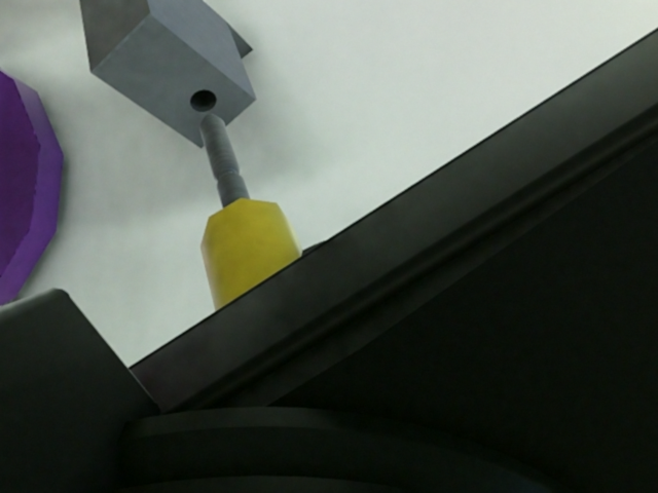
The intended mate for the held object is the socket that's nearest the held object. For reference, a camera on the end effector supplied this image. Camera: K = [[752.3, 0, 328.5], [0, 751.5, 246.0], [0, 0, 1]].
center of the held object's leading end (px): x=209, y=119
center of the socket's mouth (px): x=203, y=100
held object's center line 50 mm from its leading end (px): x=249, y=243
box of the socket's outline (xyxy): [190, 89, 216, 111]
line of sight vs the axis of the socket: 36°
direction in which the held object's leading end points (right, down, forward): [-0.27, -0.60, 0.75]
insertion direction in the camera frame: [-0.29, -0.71, 0.65]
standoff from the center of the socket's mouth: 18 mm
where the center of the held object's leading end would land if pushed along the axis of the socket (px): x=196, y=77
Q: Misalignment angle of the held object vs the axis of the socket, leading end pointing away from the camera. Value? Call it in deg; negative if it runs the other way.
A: 9
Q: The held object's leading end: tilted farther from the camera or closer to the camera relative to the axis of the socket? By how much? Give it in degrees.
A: farther, 9°
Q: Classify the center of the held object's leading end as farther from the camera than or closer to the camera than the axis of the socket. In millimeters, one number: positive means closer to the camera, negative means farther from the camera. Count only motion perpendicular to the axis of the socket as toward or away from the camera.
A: 8
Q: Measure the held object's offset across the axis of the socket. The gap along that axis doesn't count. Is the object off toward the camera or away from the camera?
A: toward the camera
